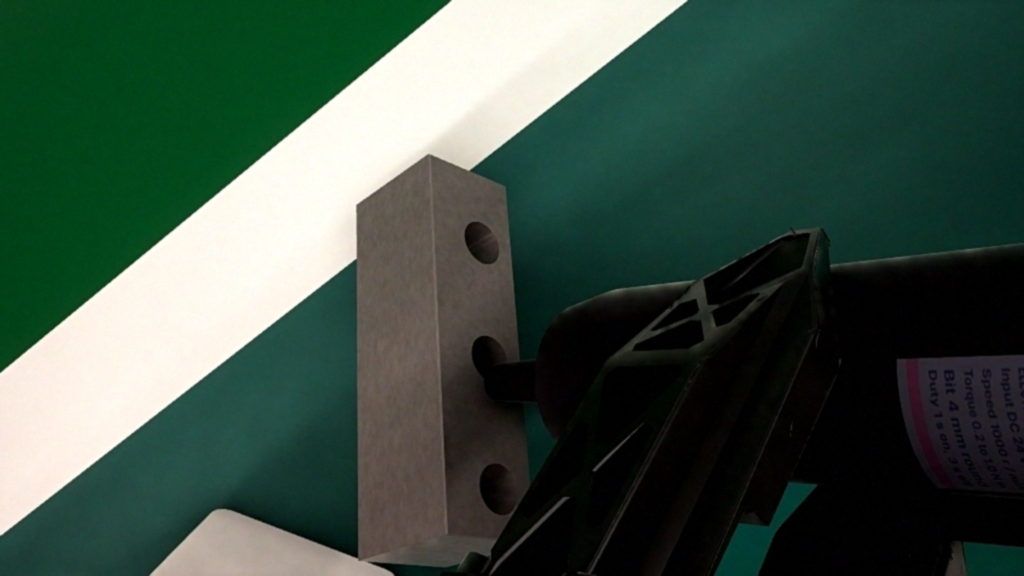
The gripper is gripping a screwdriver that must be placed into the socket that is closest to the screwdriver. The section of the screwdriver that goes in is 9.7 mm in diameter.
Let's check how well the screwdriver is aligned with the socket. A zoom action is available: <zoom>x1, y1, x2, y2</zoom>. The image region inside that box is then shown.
<zoom>460, 260, 670, 470</zoom>
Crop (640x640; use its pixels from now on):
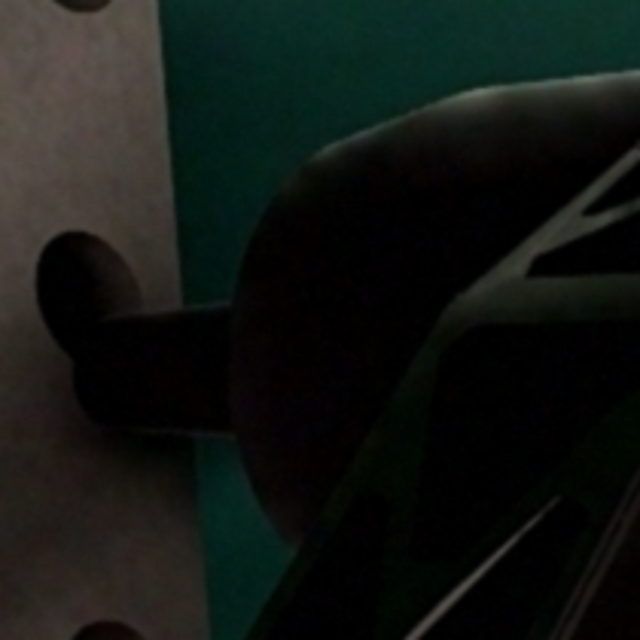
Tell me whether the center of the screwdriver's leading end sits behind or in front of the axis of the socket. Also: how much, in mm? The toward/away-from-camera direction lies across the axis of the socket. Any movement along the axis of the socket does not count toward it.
2 mm in front
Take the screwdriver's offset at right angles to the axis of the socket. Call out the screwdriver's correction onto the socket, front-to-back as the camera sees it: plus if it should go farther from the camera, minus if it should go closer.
+2 mm
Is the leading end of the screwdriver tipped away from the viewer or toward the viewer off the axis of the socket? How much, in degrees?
7.9 deg away
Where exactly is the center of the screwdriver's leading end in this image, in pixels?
(114, 372)
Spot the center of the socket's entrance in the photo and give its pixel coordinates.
(91, 301)
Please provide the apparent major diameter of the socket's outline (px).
149
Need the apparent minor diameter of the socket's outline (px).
101
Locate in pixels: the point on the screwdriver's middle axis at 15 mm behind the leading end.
(264, 369)
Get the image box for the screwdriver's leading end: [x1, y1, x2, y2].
[71, 314, 157, 430]
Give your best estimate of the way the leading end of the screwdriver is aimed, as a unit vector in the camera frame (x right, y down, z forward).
[-0.68, 0.09, 0.73]
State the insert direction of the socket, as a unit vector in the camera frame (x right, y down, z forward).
[-0.68, 0.36, 0.64]
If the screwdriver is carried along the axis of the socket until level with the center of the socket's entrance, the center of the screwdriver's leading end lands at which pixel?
(101, 377)
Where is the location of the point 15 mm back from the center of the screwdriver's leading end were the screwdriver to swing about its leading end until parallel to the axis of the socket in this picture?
(264, 306)
